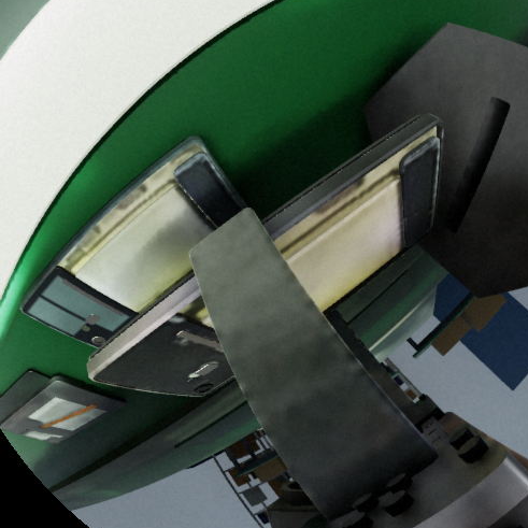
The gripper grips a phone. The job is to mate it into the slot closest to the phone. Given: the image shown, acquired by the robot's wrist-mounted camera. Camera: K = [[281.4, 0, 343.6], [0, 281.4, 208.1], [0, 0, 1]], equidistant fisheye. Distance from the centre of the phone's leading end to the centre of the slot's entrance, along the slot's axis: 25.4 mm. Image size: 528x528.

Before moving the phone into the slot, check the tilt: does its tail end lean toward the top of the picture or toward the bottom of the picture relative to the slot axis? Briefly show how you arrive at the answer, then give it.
Leading end at [434, 179]
50 mm back along its center line: [347, 247]
If it were straight, that would be at [348, 215]
The difference has a component of 30.3 px toward the bottom of the picture
At about 2.67 px/mm, that's 30.3 / 2.67 = 11.3 mm
Its tail end leans asin(11.3 / 50) = 13° that way, so its leading end points toward the top of the picture
Answer: Down
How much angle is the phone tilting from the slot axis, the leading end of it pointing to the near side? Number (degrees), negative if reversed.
20
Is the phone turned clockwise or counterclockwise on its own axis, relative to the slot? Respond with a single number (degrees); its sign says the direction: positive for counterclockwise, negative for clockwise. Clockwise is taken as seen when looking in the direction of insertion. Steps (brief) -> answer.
Across its leading end, its midline runs from [428, 174] to [440, 184]
Matched to the slot, that would run from [428, 175] to [440, 184]
So it's rolled about 1° clockwise
Answer: -1
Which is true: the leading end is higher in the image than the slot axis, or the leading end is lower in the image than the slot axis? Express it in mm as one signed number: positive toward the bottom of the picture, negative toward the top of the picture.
-4.6
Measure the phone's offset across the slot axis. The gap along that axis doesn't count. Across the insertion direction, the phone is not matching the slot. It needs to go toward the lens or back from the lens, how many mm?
Toward the lens, 5.9 mm.
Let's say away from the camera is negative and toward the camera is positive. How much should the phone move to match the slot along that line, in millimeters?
+5.9 mm
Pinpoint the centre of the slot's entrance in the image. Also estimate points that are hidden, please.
[474, 172]
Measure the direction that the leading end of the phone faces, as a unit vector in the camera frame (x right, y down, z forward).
[0.79, -0.58, 0.20]
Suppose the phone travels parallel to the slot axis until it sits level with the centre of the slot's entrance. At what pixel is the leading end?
[461, 167]
